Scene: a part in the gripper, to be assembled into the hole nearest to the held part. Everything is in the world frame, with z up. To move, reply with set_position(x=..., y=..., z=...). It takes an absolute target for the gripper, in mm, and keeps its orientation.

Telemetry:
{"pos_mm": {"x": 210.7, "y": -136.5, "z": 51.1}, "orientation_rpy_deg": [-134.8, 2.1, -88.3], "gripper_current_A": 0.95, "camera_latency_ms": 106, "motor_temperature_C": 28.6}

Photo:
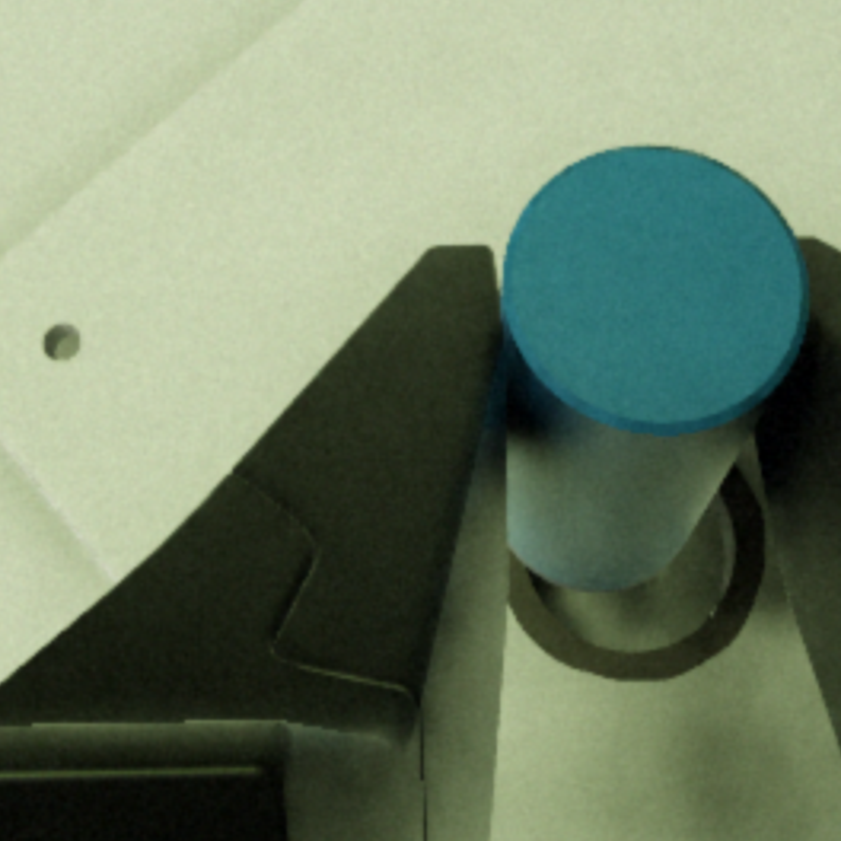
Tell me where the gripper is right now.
{"x": 210.7, "y": -136.5, "z": 51.1}
